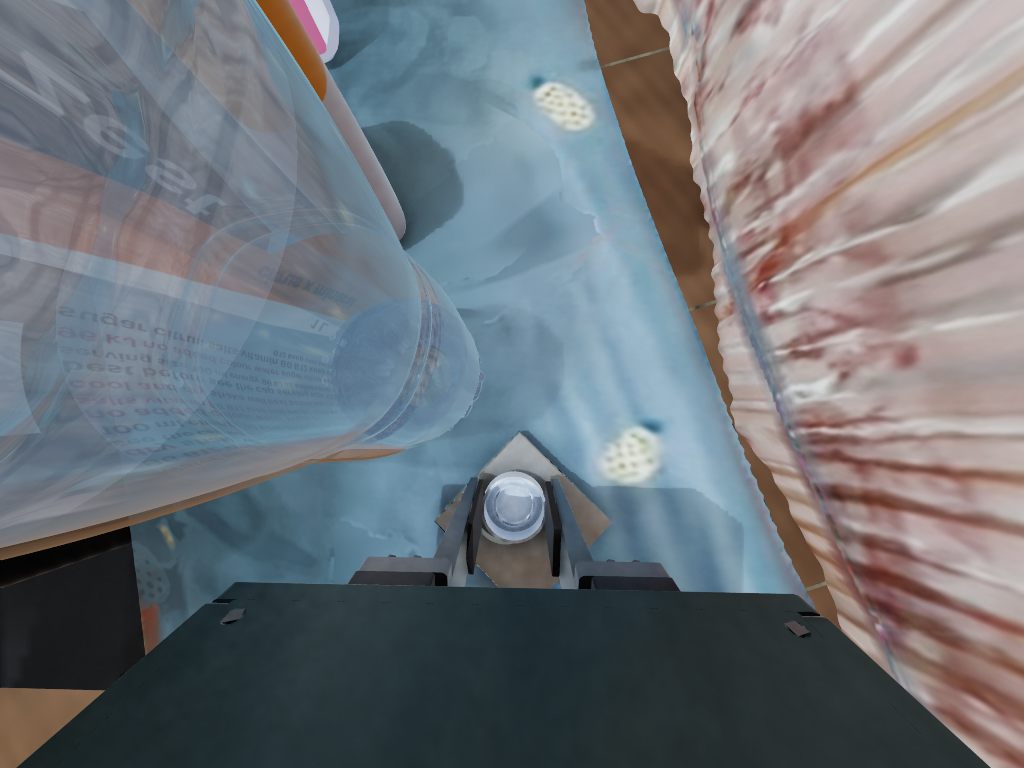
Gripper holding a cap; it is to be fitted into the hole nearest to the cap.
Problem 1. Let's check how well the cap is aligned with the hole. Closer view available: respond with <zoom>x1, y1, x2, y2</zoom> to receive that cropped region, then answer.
<zoom>420, 430, 590, 600</zoom>
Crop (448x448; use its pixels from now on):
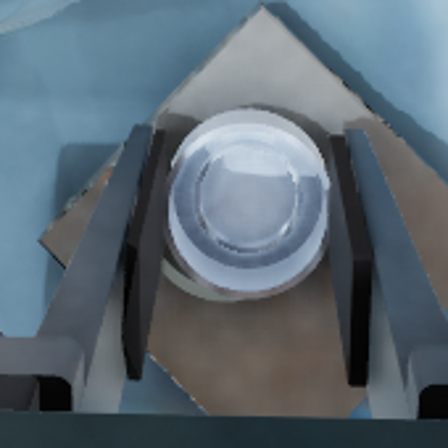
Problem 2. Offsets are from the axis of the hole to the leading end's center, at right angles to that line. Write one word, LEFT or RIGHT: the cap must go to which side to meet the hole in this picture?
LEFT
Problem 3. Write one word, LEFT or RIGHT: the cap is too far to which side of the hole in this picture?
RIGHT
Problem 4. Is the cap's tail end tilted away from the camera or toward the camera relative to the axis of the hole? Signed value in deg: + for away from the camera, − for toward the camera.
+4
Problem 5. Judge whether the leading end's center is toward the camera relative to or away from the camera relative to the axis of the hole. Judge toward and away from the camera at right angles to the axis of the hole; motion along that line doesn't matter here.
Toward
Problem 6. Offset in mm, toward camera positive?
6.7 mm
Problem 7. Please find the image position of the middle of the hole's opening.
(225,215)
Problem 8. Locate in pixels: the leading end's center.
(248,189)
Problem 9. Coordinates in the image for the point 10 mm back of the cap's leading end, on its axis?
(247,206)
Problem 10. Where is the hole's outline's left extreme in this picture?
(142,211)
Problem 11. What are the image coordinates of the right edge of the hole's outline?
(308,218)
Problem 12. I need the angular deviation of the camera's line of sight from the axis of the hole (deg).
17
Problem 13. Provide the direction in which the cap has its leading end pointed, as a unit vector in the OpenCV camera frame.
[0.01, 0.03, 1.00]
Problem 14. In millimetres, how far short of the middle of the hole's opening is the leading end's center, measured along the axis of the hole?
4.6 mm
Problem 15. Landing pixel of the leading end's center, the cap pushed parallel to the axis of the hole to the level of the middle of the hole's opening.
(248,183)
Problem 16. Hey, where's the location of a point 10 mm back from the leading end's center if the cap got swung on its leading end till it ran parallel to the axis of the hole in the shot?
(248,203)
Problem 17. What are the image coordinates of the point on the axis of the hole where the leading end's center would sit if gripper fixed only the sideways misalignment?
(224,221)
